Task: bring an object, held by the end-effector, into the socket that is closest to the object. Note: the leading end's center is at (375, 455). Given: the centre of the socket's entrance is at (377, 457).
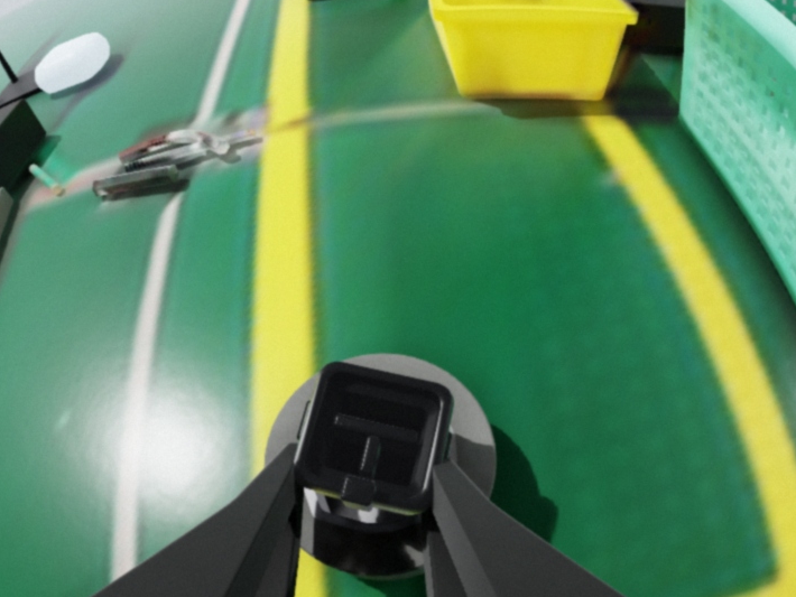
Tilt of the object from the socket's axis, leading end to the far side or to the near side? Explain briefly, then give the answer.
Leading end at (375, 455)
20 mm back along its center line: (374, 436)
If it were straight, that would be at (365, 429)
The difference has a component of 9.9 px to the near side
At about 4.35 px/mm, that's 9.9 / 4.35 = 2.3 mm
Its tail end leans asin(2.3 / 20) = 7° that way, so its leading end points to the far side
Final answer: Far side
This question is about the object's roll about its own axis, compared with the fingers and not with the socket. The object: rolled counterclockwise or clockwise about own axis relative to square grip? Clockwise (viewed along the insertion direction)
Clockwise
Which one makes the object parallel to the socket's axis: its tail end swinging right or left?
Left
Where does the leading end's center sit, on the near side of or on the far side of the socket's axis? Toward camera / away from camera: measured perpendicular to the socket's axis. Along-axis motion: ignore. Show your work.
Leading end at (375, 455), socket at (377, 457)
Gap along the axis ≈ 3.8 mm
Pushed straight in, it lands at (377, 459)
Its miss has a component of 2.3 px to the near side
Scale that way ≈ 3.66 px/mm
Offset = 2.3 / 3.66 = 0.6 mm
Final answer: Near side
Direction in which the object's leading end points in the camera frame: [0.02, 0.39, 0.92]
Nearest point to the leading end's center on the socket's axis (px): (375, 453)
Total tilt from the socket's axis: 7°
